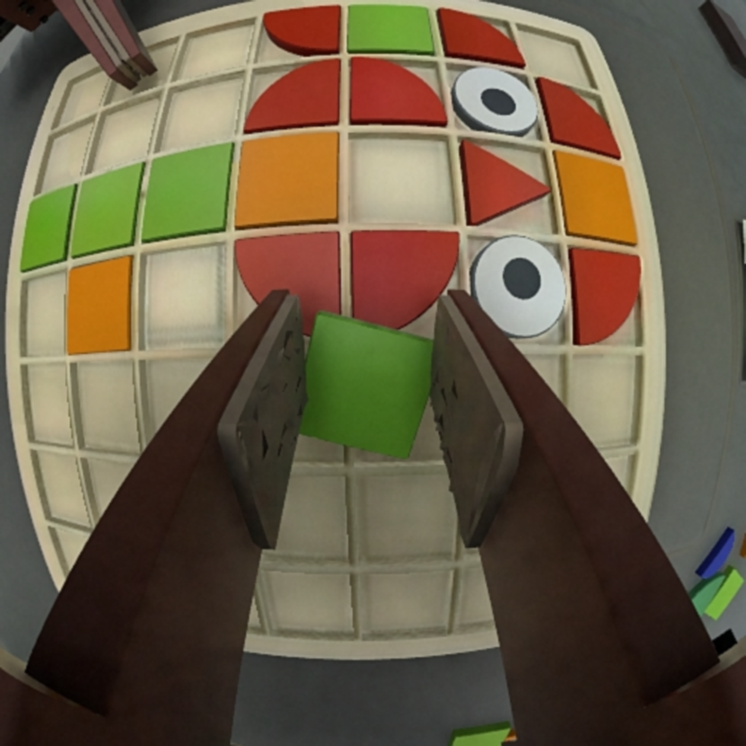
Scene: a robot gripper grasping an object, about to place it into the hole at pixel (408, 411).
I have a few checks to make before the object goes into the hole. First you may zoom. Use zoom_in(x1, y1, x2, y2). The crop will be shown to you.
zoom_in(160, 180, 510, 530)
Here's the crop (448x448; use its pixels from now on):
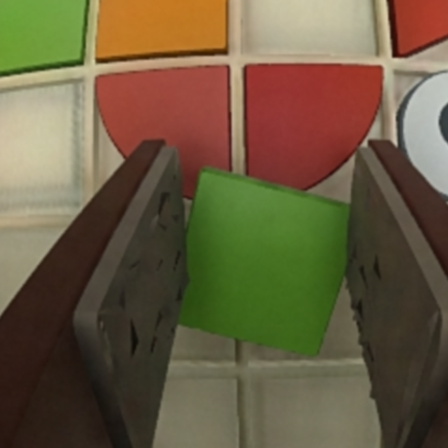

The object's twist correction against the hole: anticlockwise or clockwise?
The twist correction is anticlockwise.

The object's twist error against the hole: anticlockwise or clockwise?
The twist error is clockwise.

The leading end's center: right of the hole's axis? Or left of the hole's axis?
Left

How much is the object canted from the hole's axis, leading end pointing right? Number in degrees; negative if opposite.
0

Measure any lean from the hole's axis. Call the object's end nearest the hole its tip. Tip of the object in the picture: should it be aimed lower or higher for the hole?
lower

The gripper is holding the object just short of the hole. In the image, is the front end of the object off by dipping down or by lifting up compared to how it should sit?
up

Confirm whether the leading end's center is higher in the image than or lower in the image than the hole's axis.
Higher

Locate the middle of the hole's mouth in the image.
(317, 296)

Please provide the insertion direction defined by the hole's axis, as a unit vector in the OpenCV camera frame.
[-0.02, -0.06, 1.00]

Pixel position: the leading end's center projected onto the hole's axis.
(321, 302)
